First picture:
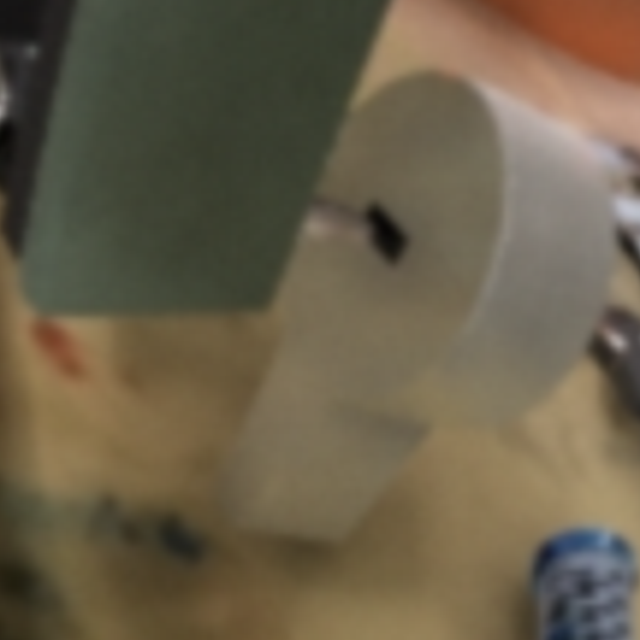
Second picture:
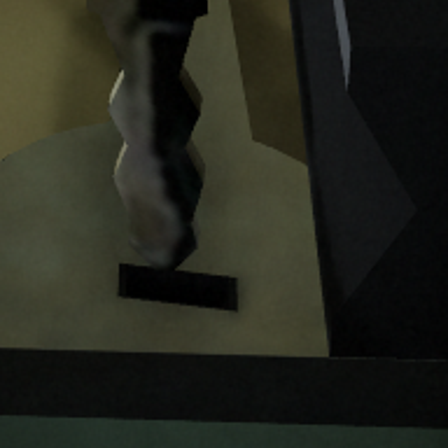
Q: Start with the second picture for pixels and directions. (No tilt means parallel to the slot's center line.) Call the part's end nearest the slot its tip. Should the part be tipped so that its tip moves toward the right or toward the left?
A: Its tip should move toward the left.
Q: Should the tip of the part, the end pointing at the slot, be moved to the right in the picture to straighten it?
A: No
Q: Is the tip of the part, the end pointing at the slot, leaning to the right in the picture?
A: Yes
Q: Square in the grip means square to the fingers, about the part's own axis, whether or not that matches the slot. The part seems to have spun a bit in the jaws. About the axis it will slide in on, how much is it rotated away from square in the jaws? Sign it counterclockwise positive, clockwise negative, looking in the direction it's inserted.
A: -6°
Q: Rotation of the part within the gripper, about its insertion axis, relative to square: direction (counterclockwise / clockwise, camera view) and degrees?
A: clockwise, 6°
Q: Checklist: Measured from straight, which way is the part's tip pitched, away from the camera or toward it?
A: The tip is pitched 3° away from the camera.
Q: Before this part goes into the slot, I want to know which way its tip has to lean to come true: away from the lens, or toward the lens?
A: Toward the lens
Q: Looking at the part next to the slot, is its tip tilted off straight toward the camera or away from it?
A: Its tip is tilted off away from the camera.
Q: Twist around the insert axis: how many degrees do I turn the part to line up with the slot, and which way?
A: 5°, counterclockwise
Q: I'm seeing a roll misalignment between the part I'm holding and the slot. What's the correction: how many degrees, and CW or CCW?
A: 5° CCW
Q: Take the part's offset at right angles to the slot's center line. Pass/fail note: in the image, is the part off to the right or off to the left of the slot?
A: Off to the left
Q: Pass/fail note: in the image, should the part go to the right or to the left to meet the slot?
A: To the right
